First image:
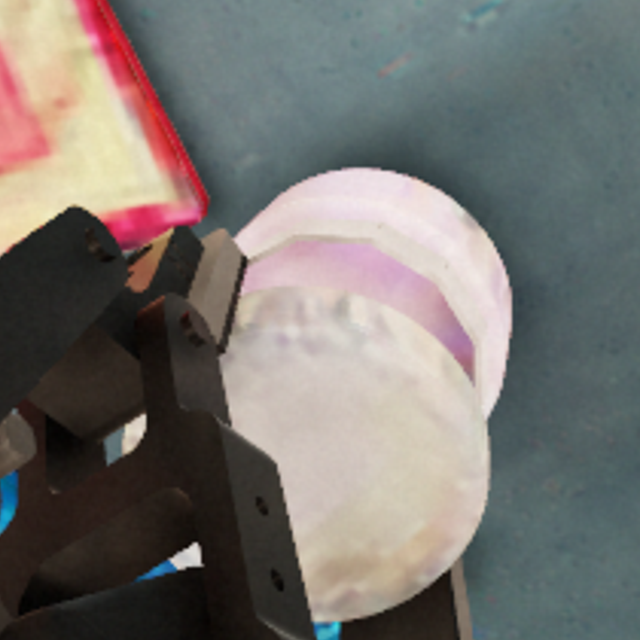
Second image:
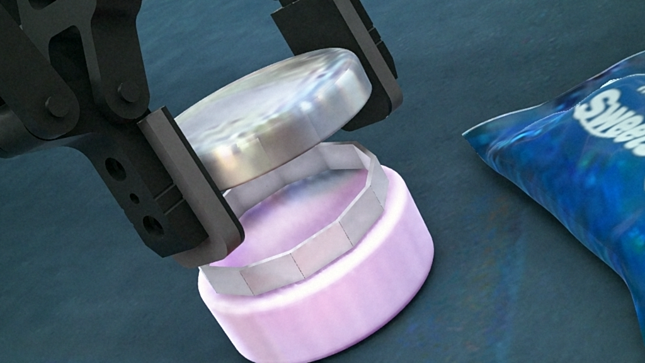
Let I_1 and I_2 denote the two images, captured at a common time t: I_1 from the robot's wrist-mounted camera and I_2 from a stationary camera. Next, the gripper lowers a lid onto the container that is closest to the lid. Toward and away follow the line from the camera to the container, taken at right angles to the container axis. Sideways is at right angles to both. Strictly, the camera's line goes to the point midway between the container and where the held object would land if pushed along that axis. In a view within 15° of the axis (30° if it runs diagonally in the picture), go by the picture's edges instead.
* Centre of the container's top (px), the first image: [340, 369]
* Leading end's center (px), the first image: [310, 442]
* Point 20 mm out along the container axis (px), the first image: [310, 428]
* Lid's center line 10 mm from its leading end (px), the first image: [301, 480]
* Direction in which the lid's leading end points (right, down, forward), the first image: [0.06, -0.33, 0.94]
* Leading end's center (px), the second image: [263, 139]
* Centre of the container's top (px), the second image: [281, 203]
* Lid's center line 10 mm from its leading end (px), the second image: [245, 105]
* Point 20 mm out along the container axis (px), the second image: [245, 140]
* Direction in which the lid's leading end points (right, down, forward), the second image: [0.44, 0.85, 0.29]
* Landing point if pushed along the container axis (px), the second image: [296, 195]
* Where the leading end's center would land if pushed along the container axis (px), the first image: [337, 389]

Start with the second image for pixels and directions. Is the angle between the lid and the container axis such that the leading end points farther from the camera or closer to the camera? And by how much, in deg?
Closer, 8.3°

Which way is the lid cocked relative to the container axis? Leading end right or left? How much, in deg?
Left, 2.4°

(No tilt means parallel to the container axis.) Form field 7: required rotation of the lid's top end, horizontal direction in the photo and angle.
Left, 2.4°

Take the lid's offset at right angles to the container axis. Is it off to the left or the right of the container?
right

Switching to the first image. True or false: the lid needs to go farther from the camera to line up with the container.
False

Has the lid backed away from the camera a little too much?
Yes
